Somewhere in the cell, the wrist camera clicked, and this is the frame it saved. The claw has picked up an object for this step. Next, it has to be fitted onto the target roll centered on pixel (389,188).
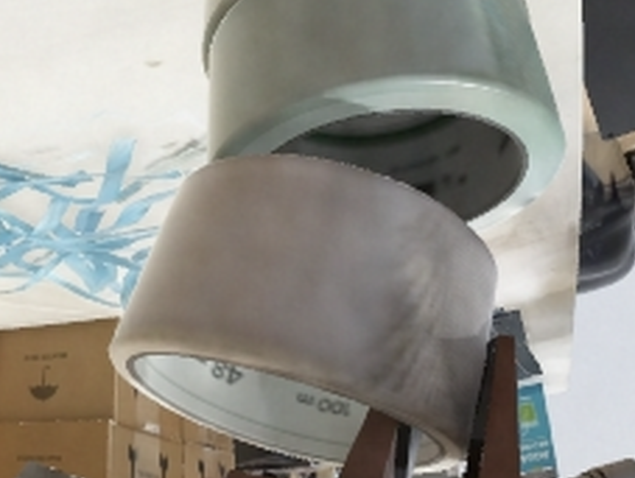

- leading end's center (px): (332, 253)
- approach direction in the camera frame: [-0.09, -0.83, 0.56]

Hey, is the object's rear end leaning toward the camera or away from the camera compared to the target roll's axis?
toward
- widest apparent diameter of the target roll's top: 364 px
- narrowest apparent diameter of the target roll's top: 172 px
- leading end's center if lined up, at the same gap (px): (398, 251)

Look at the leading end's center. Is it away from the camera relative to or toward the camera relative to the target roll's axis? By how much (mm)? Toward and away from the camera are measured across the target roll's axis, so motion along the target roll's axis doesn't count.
3.8 mm toward

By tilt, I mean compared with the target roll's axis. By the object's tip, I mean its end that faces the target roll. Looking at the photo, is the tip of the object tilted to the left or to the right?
To the right.

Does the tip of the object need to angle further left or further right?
Further left
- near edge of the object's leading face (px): (320, 155)
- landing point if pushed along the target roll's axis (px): (326, 189)
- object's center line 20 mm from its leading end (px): (312, 319)
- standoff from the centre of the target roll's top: 19.8 mm
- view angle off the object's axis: 63°
